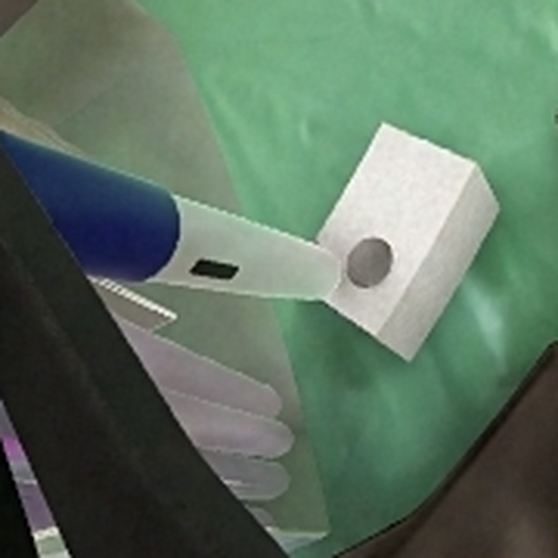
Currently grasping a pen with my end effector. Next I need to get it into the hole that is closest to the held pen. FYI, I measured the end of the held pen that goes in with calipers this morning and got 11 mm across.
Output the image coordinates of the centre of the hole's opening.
(369, 262)
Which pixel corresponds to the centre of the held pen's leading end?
(323, 275)
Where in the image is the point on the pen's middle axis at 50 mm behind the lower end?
(231, 254)
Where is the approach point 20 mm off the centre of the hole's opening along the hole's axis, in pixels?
(339, 235)
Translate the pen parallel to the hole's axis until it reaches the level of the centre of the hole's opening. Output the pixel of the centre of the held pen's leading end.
(352, 297)
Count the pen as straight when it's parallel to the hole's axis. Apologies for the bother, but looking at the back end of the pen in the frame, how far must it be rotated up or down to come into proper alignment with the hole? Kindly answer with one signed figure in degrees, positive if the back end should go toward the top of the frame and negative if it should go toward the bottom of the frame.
+14°
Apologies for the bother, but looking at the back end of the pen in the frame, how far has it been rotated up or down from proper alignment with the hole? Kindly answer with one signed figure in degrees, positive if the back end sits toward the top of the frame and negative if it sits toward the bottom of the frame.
-14°
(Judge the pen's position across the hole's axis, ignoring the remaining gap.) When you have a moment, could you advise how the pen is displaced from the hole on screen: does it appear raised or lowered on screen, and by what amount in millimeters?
Lowered, 5 mm
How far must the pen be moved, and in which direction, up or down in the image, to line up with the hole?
5 mm up
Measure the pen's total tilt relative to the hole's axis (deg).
14°
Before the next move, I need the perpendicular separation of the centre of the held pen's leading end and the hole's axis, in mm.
9 mm
